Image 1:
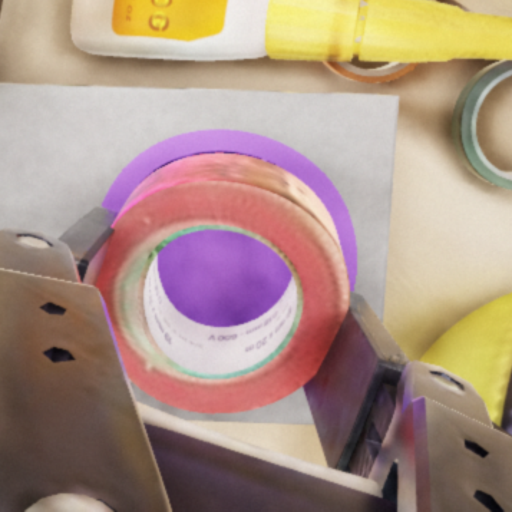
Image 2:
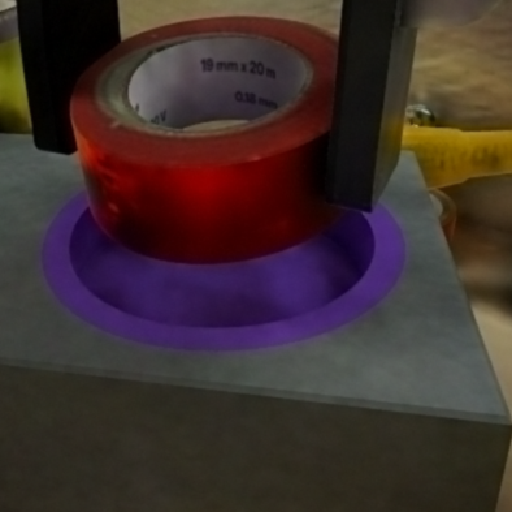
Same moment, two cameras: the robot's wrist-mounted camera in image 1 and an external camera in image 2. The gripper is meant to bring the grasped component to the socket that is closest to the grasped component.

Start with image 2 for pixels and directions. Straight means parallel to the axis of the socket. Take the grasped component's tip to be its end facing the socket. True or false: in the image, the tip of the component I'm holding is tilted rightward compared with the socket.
True
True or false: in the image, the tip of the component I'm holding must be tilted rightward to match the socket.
False
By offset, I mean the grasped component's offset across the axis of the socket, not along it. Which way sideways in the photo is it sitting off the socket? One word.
right
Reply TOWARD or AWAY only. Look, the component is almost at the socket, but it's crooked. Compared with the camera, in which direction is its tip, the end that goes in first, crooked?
AWAY
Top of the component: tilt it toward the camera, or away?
Away
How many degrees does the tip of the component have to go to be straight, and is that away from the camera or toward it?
11°, toward the camera
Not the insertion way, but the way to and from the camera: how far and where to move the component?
4.1 mm closer to the camera
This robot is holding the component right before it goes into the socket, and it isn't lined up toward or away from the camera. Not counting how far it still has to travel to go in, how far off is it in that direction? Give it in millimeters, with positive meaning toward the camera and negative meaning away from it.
-4.1 mm
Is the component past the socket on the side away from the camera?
Yes
